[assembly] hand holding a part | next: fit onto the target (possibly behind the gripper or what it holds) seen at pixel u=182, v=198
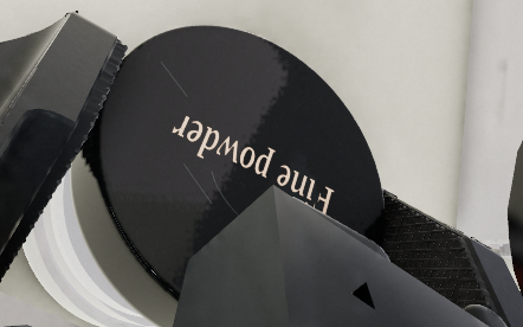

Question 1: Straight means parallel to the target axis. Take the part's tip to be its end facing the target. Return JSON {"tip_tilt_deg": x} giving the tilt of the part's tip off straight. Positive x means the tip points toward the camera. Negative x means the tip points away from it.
{"tip_tilt_deg": 7}

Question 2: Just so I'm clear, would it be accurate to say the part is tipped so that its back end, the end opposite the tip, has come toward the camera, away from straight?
No

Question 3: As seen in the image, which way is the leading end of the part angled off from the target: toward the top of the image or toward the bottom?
bottom
